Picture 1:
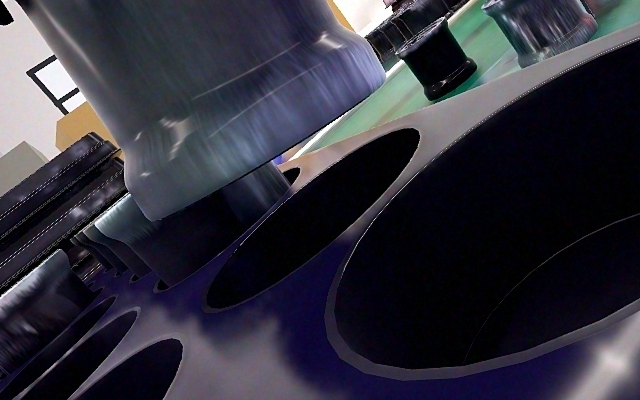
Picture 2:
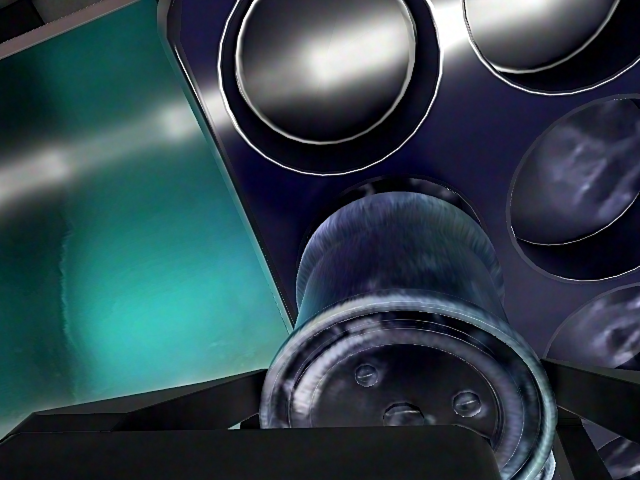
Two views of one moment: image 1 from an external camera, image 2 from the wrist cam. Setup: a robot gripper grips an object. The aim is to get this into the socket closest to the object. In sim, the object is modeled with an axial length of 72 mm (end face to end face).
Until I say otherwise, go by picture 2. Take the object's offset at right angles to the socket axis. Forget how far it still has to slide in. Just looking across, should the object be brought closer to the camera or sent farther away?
farther away
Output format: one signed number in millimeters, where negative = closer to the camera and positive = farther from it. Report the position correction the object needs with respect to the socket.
3.9
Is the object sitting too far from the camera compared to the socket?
No
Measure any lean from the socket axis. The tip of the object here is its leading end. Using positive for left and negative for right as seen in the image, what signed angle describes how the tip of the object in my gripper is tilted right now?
-8°
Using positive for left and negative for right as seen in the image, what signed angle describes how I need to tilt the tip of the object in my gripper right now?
8°
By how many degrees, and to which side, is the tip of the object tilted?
8° to the right
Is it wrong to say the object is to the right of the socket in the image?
Yes
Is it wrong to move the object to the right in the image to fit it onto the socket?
No
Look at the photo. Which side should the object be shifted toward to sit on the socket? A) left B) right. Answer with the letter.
B
